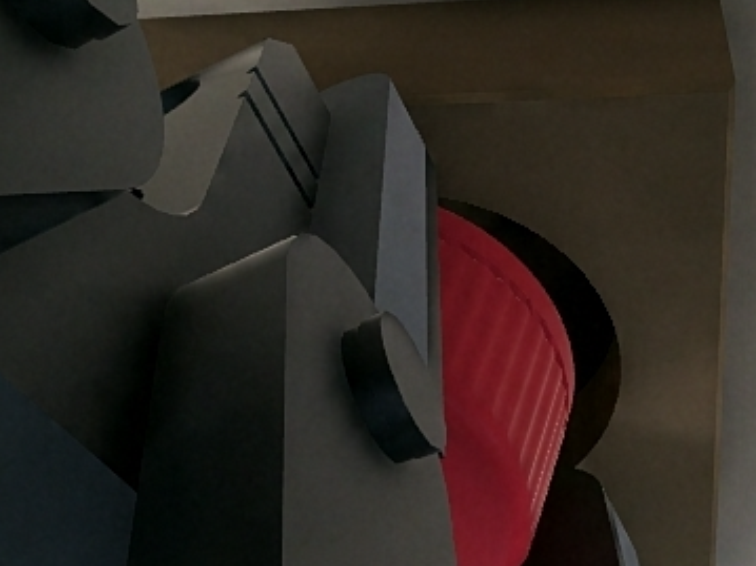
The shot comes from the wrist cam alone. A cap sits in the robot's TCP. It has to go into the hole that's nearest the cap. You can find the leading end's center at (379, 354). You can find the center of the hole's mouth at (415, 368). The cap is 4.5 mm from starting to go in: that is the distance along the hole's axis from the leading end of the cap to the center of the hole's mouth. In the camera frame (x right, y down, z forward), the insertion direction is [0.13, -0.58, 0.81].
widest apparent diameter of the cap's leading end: 392 px
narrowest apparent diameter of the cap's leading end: 294 px
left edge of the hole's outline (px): (216, 327)
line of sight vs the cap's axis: 42°
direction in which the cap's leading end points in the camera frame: [0.26, -0.57, 0.78]
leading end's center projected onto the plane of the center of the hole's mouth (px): (387, 319)

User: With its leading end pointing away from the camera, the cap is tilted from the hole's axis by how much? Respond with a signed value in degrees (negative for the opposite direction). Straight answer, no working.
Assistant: -2

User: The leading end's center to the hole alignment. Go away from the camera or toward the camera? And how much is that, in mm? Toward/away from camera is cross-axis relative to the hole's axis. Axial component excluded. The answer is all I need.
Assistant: 4.3 mm away

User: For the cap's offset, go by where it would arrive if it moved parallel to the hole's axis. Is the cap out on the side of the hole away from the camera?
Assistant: No

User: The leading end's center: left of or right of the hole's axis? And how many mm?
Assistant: 2.9 mm left

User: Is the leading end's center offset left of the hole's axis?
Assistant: yes

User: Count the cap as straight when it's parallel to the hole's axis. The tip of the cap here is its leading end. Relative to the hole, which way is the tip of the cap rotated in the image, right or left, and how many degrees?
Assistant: Right, 8 degrees

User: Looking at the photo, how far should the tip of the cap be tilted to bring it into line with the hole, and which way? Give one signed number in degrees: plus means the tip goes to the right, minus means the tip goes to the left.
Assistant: -8°
